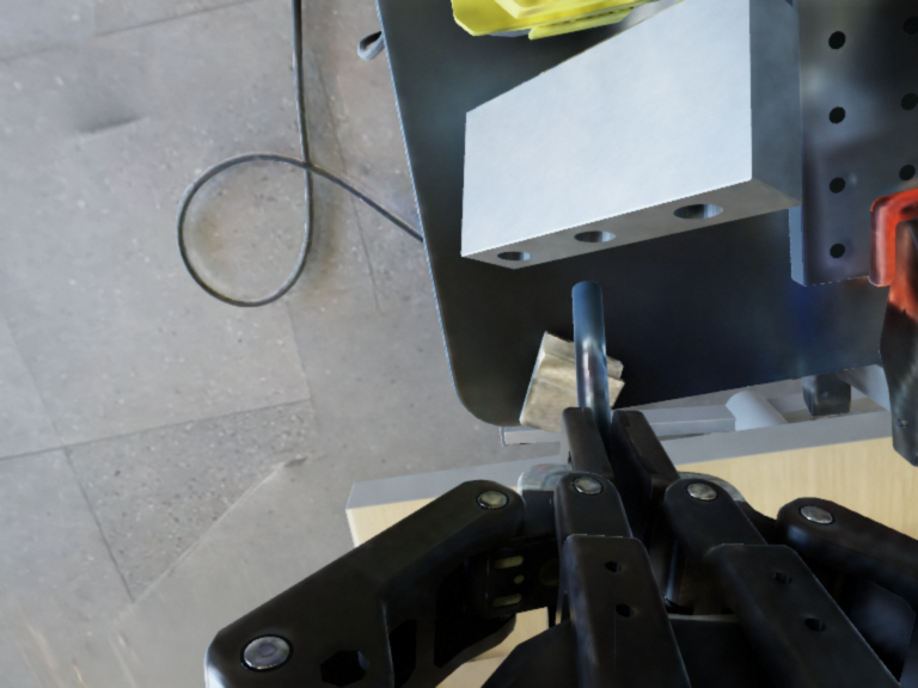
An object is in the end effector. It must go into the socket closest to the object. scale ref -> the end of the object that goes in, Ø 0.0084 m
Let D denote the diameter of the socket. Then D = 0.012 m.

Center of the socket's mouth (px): (594, 236)
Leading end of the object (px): (586, 288)
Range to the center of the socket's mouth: 20.7 cm
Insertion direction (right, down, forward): [0.04, -0.99, 0.12]
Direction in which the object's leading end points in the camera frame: [0.05, -0.85, 0.53]
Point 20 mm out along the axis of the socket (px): (593, 303)
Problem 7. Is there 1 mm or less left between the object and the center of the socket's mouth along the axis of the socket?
No
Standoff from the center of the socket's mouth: 16.0 mm
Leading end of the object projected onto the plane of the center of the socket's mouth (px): (587, 235)
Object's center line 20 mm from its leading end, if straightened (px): (585, 357)
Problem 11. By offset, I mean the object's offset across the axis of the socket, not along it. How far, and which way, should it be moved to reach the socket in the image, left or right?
2.1 mm right
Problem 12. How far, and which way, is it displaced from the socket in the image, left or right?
2.1 mm left
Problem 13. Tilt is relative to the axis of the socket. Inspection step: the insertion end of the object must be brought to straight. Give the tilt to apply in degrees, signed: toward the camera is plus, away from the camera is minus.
25°
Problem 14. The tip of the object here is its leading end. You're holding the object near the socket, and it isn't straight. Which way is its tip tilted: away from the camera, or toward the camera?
away
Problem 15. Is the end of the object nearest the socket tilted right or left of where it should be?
left
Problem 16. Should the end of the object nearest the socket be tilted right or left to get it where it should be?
right
